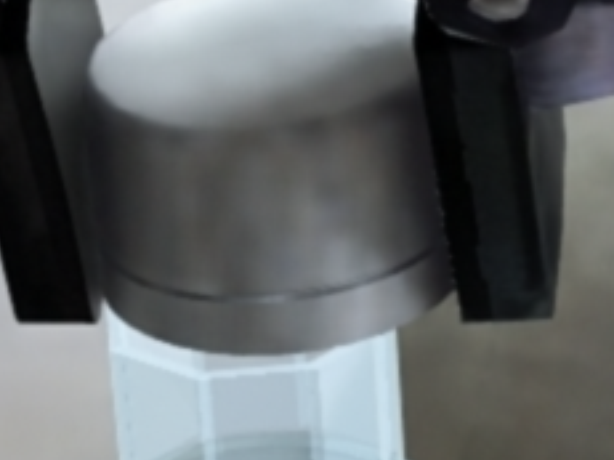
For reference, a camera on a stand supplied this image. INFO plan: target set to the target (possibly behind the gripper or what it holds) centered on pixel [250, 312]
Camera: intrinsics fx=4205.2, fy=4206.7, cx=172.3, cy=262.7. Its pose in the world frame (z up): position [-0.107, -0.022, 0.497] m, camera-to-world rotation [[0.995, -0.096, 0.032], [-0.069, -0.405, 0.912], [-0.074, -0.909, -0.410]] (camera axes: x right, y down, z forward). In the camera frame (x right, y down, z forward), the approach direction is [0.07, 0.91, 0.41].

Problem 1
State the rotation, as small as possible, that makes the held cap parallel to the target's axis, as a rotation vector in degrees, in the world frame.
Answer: [-4, 2, 0]
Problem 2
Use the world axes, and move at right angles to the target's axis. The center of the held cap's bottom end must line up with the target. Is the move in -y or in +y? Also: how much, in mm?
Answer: +y, 4.0 mm
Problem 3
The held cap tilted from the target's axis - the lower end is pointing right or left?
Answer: Right
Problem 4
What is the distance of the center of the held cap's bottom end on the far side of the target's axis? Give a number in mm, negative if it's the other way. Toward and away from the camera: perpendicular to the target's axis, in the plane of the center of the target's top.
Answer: -3.8
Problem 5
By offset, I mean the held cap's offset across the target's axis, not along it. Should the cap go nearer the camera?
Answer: No
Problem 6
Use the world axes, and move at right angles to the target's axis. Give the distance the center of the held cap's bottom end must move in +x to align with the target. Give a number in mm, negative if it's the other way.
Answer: -3.1
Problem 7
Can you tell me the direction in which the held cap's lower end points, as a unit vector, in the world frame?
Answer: [0.04, 0.07, -1.00]
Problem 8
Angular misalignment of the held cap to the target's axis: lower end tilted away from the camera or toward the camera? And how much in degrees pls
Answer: Away, 4.0 deg
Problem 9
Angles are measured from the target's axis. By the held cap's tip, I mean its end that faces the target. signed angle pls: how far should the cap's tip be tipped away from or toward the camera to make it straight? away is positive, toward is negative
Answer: -4.0°
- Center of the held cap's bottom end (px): (286, 265)
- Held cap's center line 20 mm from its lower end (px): (262, 49)
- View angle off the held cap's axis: 61.6 deg
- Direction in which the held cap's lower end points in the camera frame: [0.11, 0.88, 0.47]
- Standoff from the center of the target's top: 5.8 mm
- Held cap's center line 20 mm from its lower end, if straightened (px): (270, 41)
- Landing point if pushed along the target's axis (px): (290, 328)
